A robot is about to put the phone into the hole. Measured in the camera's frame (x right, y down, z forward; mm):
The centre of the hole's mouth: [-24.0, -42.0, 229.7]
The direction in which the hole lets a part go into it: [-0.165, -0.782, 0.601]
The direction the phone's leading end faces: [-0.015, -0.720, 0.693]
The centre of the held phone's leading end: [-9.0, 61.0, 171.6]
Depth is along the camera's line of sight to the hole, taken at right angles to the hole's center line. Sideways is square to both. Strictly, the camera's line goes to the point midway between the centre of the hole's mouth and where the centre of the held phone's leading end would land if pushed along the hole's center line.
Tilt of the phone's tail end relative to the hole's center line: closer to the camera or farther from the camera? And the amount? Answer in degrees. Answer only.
7° closer
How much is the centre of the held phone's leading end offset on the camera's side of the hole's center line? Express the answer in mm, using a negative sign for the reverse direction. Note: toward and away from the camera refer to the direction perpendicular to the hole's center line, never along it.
-16.6
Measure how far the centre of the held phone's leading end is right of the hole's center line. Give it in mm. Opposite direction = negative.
-4.8
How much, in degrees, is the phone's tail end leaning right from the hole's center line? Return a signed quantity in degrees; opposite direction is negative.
-8
